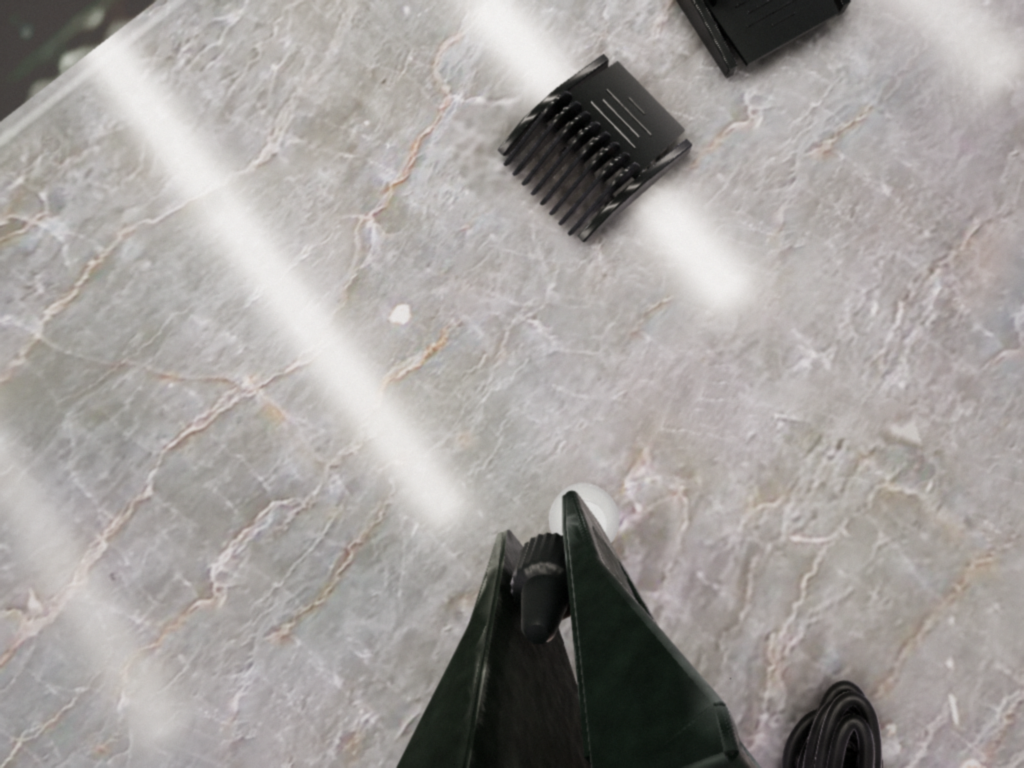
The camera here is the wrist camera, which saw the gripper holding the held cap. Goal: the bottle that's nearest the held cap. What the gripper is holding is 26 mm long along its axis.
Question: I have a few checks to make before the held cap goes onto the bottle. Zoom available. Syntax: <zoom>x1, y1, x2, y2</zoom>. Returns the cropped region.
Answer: <zoom>470, 460, 670, 660</zoom>
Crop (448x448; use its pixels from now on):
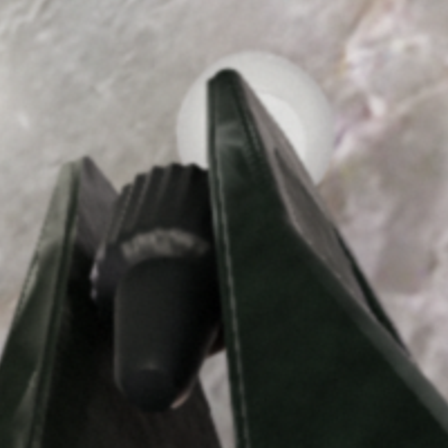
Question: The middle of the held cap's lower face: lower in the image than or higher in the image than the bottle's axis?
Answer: lower
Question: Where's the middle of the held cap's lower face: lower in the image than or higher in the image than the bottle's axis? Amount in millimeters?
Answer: 6.2 mm lower
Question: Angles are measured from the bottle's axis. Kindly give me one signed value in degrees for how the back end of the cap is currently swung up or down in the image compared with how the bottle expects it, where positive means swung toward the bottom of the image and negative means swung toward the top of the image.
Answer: +24°
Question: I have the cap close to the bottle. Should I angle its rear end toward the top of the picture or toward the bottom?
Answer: Top
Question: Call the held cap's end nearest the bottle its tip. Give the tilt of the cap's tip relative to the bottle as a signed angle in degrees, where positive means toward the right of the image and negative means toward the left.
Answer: +5°
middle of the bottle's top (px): [256, 142]
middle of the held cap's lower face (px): [185, 231]
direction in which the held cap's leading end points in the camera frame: [0.17, -0.30, 0.94]
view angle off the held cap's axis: 32°
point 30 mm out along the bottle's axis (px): [259, 163]
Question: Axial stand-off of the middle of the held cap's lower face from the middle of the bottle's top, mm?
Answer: Can't tell exactly when looking along the axis: roughly 30 to 51 mm. A look from the side would help.
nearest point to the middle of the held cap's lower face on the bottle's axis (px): [260, 167]
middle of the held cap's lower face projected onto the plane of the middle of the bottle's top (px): [194, 194]
